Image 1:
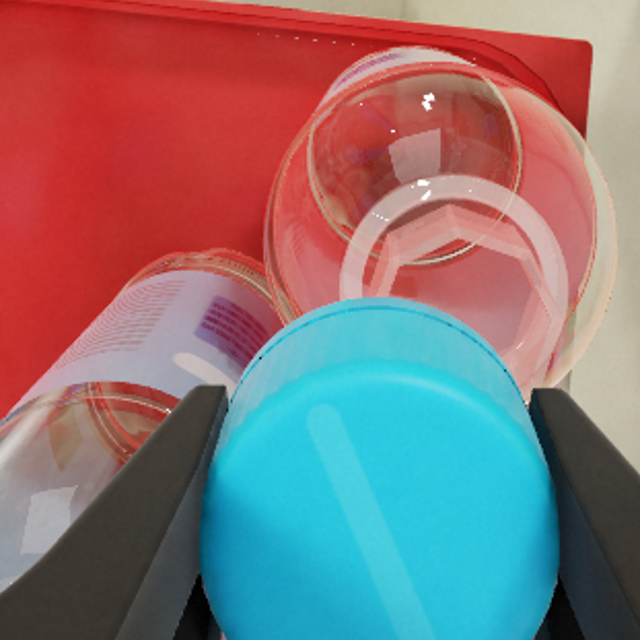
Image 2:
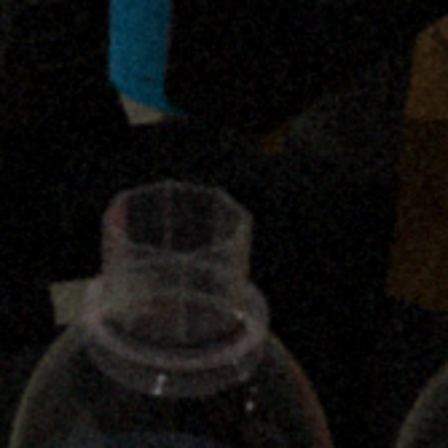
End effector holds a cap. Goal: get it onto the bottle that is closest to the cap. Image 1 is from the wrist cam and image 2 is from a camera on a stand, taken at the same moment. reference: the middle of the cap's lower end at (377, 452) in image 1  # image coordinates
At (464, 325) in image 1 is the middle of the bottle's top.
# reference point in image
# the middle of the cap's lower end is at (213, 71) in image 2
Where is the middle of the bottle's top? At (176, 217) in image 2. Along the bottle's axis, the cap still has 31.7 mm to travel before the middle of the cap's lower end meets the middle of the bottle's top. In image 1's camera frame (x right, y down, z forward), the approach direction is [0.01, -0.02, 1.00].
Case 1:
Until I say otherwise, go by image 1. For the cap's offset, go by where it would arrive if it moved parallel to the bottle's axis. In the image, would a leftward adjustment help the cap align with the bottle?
No
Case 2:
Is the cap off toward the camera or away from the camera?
away from the camera
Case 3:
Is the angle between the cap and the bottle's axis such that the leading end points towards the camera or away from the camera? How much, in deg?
0 degrees
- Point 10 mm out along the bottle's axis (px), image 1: (470, 348)
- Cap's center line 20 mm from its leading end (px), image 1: (379, 548)
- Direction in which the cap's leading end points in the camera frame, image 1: [0.01, -0.02, 1.00]
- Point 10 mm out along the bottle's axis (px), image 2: (178, 165)
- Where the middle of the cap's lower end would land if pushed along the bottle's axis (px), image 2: (204, 253)
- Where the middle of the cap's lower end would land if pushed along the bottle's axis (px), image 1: (376, 356)
